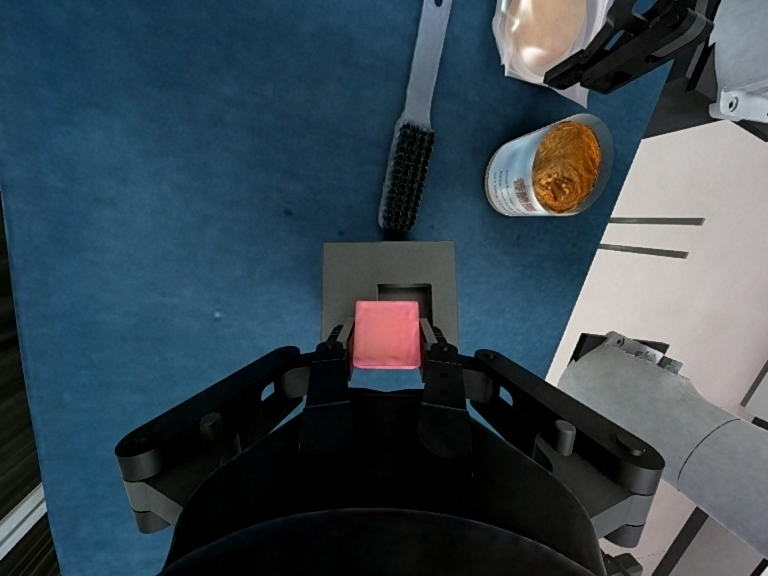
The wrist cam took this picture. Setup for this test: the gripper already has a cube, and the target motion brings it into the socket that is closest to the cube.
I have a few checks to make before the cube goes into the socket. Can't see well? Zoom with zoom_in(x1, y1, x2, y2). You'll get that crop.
zoom_in(260, 240, 460, 440)
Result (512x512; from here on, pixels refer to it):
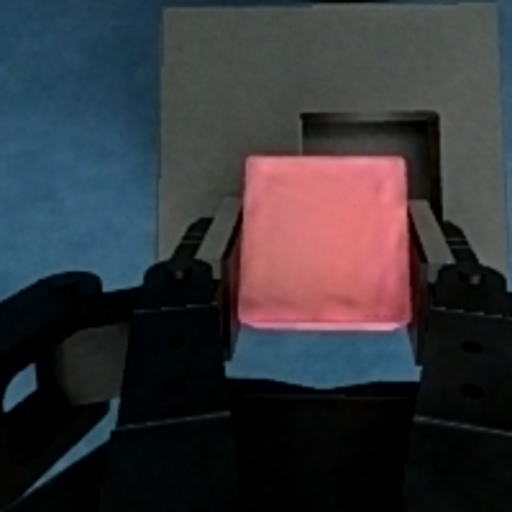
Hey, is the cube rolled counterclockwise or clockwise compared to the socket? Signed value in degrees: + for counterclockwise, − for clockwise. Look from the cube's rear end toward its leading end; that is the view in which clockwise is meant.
-1.1
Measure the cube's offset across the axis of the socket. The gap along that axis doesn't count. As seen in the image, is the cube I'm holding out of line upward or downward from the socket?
downward
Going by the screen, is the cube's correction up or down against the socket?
The correction is up on the screen.
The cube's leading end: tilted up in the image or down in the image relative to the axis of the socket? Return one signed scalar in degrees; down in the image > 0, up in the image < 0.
13.1
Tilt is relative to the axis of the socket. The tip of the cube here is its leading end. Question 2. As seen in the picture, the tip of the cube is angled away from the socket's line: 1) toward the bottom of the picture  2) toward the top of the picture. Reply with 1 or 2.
1
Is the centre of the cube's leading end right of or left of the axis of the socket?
left
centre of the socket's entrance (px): (369, 182)
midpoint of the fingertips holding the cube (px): (325, 245)
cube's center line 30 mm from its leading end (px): (324, 239)
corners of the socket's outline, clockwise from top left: (298, 112), (439, 110), (444, 254), (298, 255)
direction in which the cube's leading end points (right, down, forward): [0.01, 0.35, 0.94]
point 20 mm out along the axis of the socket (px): (374, 179)
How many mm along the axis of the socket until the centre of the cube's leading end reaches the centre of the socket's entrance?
Hard to tell from nearly end-on: roughly 0 to 9 mm. A look from the side would settle it.
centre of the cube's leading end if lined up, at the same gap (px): (370, 181)
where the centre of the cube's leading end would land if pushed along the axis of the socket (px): (324, 257)
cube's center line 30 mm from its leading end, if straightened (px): (322, 271)
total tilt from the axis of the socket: 13.2°
